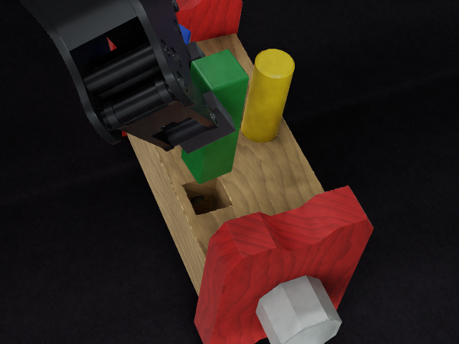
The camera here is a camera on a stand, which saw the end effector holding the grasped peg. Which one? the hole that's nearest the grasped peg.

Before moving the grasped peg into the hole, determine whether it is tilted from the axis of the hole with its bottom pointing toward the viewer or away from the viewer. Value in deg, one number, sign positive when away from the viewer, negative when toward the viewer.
0
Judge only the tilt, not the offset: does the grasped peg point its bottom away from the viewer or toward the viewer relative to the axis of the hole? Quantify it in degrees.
0°
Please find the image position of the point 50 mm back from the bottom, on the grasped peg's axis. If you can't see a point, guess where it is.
(219, 76)
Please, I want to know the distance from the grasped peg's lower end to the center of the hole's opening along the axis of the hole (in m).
0.0200 m
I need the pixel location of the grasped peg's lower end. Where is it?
(206, 164)
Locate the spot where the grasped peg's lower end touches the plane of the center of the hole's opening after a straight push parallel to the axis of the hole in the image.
(201, 194)
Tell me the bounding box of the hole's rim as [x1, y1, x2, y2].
[182, 174, 233, 215]
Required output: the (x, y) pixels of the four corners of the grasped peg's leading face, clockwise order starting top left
(179, 157), (213, 143), (233, 172), (198, 186)
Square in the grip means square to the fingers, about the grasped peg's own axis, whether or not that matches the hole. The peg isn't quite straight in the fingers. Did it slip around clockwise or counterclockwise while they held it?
It slipped around counterclockwise, 14 degrees.
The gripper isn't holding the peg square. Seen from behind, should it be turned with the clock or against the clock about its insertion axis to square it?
It should be turned with the clock.
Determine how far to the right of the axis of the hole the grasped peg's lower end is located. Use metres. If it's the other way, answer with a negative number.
-0.0024
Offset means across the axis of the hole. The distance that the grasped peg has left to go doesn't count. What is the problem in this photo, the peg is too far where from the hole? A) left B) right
A
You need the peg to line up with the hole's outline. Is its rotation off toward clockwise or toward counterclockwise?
It's off toward counterclockwise.
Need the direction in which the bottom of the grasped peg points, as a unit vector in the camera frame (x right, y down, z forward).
[-0.11, 0.58, 0.81]
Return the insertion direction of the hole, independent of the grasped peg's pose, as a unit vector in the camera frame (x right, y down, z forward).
[-0.12, 0.58, 0.80]
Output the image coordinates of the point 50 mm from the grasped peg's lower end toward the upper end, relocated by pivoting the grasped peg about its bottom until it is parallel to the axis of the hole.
(220, 76)
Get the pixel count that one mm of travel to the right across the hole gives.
2.5
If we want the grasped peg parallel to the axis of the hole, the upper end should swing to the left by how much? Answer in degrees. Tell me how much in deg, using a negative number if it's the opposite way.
-1
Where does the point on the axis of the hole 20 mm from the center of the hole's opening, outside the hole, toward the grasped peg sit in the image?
(212, 164)
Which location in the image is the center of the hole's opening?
(207, 194)
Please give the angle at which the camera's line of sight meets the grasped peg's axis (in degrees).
37°
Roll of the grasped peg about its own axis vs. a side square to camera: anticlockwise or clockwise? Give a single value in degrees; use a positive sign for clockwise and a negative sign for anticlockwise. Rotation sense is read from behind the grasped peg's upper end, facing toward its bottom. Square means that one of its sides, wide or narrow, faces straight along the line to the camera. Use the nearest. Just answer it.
-36
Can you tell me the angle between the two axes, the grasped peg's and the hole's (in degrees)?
1°
